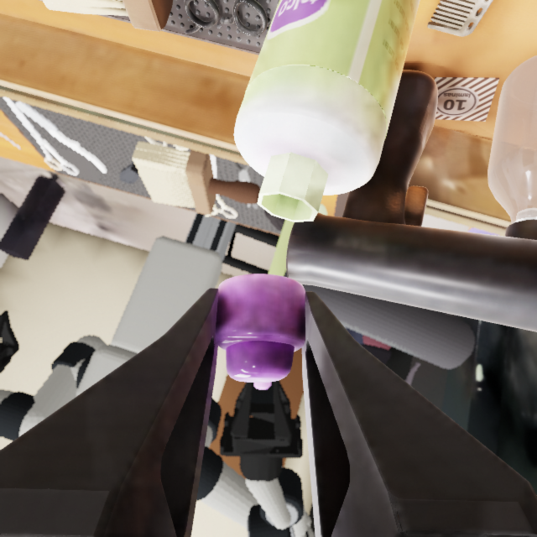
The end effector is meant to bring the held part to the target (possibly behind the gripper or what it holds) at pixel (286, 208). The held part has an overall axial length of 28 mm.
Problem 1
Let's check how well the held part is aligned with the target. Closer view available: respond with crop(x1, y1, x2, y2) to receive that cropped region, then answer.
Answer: crop(140, 100, 430, 390)
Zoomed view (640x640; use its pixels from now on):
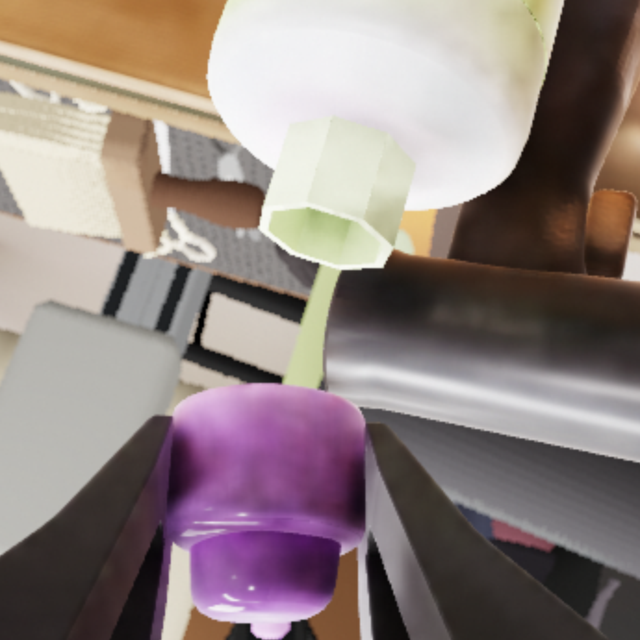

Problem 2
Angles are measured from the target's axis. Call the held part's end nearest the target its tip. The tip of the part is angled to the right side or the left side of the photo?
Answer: It is angled to the left side.

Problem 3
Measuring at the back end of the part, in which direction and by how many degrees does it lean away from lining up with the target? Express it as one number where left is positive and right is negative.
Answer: -15°

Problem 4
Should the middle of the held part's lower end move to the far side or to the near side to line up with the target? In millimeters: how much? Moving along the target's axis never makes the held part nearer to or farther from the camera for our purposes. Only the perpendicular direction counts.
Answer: 4.4 mm to the far side

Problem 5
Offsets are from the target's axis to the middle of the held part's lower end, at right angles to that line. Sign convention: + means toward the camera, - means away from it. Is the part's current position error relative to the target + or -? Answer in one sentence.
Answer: The error is +.

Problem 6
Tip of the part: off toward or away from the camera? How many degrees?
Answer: Away, 9°

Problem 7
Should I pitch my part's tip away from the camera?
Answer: No.
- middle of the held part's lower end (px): (268, 416)
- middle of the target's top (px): (324, 238)
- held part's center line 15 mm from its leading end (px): (266, 520)
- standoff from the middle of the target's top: 30.8 mm
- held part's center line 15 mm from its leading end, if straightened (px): (236, 518)
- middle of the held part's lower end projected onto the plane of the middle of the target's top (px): (327, 227)
